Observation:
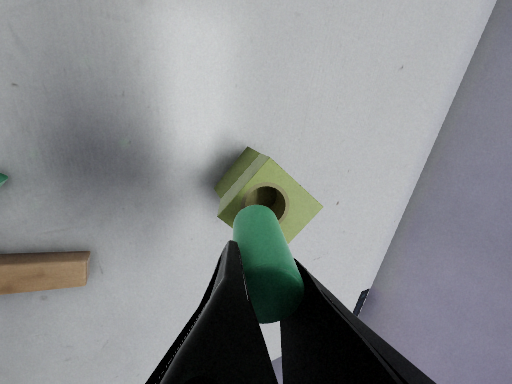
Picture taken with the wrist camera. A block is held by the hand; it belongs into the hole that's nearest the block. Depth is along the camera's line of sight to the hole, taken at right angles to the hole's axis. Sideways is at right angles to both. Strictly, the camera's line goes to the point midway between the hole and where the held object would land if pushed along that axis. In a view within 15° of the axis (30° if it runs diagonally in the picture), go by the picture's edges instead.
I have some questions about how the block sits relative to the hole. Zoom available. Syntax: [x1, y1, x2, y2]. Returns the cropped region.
[180, 160, 360, 340]
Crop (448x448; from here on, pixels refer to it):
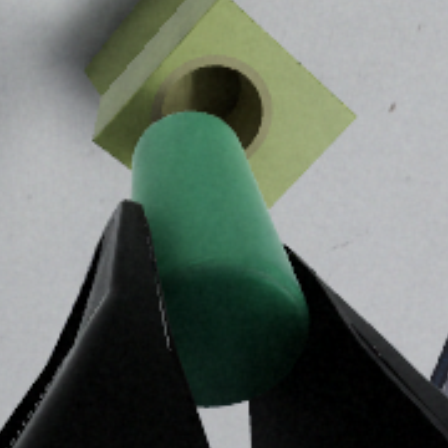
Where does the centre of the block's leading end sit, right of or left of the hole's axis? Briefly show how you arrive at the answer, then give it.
Leading end at [187, 160], hole at [212, 115]
Gap along the axis ≈ 23.5 mm
Pushed straight in, it lands at [179, 131]
Its miss has a component of 36.4 px left
Scale that way ≈ 3.12 px/mm
Offset = 36.4 / 3.12 = 11.7 mm
=> Left
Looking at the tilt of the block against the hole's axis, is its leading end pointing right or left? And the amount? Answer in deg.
Right, 3 deg
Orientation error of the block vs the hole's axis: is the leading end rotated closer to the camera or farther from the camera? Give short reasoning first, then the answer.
Leading end at [187, 160]
50 mm back along its center line: [210, 289]
If it were straight, that would be at [218, 269]
The difference has a component of 16.2 px farther from the camera
At about 4.77 px/mm, that's 16.2 / 4.77 = 3.4 mm
Its back end leans asin(3.4 / 50) = 4° that way, so its leading end points closer to the camera
=> Closer
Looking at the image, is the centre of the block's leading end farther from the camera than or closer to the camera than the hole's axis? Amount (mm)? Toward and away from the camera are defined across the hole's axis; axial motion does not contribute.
Farther, 0.8 mm
